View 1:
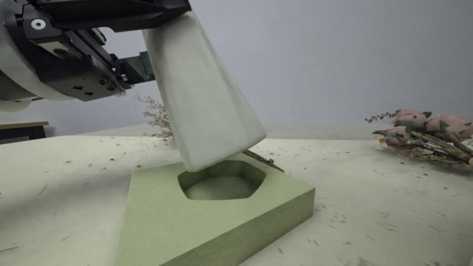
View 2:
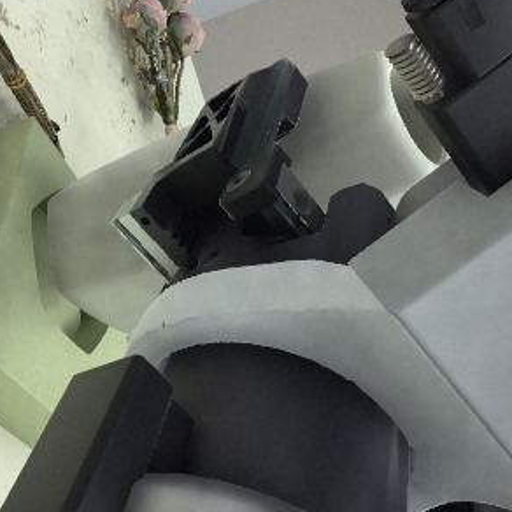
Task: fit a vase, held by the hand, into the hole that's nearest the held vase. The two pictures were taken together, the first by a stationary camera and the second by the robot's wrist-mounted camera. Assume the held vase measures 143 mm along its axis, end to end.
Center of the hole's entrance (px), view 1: [222, 174]
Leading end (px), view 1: [227, 154]
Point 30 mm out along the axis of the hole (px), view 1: [221, 140]
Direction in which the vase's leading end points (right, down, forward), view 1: [0.40, 0.91, -0.03]
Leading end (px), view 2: [112, 248]
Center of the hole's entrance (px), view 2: [76, 267]
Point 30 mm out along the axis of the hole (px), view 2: [137, 250]
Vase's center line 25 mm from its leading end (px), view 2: [149, 232]
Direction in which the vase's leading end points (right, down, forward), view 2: [-0.67, 0.35, 0.65]
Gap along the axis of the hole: 17.4 mm
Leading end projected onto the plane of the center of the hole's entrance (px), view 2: [78, 257]
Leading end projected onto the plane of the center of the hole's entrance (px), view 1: [228, 173]
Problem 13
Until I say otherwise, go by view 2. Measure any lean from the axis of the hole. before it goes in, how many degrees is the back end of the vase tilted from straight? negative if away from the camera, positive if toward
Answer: +26°
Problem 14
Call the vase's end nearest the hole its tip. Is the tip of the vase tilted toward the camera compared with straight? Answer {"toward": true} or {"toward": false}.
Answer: {"toward": false}
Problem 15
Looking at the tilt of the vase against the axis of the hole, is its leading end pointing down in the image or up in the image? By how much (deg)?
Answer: 5° down
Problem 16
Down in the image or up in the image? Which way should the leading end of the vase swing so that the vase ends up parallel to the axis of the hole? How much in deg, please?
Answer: 5° up
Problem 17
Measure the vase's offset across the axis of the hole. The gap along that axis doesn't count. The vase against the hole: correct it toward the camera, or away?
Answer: toward the camera
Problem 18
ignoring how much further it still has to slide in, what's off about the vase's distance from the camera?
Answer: it's too far
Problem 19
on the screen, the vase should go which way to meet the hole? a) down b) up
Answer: a
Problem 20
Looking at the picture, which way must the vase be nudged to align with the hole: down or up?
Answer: Down
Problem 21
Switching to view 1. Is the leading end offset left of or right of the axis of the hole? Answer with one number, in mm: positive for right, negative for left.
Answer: 4.9
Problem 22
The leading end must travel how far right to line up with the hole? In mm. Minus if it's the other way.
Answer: -4.9
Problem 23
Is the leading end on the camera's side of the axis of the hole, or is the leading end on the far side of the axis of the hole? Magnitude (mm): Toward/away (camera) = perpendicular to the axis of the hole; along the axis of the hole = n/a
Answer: 2.3 mm to the far side
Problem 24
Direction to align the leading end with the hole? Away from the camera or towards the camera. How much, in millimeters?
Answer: 2.3 mm towards
